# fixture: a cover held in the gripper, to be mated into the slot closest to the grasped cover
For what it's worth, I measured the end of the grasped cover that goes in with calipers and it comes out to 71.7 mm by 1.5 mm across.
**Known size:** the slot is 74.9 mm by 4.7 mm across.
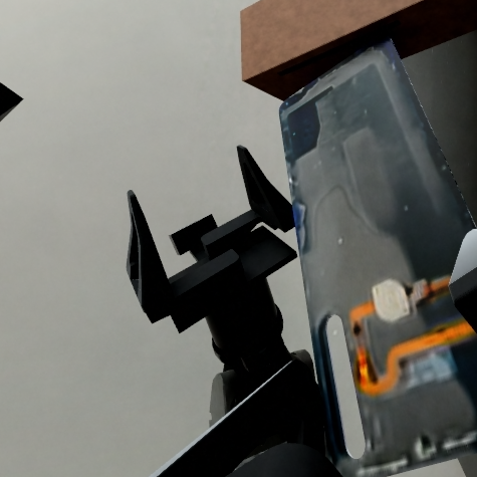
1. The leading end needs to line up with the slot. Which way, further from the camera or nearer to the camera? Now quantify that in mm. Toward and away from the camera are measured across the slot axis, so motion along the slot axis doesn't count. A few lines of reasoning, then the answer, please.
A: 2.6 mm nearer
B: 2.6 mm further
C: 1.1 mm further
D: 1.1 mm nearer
Leading end at [329, 69], slot at [335, 50]
Gap along the axis ≈ 9.7 mm
Pushed straight in, it lands at [327, 54]
Its miss has a component of 2.7 px further from the camera
Scale that way ≈ 1.02 px/mm
Offset = 2.7 / 1.02 = 2.6 mm
So: A

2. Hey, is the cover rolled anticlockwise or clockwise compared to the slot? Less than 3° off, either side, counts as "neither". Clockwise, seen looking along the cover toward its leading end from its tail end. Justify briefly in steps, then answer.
Across its leading end, its midline runs from [282, 102] to [381, 34]
Matched to the slot, that would run from [281, 102] to [381, 34]
So it's rolled about 1° anticlockwise
So: neither

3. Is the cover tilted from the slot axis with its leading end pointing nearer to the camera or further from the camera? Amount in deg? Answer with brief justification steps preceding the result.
If it were straight, the cover would be seen about 60° from end-on
It's seen about 43° from end-on
Its tail end leans 60 - 43 = 17° nearer to the camera, so its leading end points further from the camera
So: further, 17°

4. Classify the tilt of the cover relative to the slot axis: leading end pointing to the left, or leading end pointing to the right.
left
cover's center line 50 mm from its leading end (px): [351, 144]
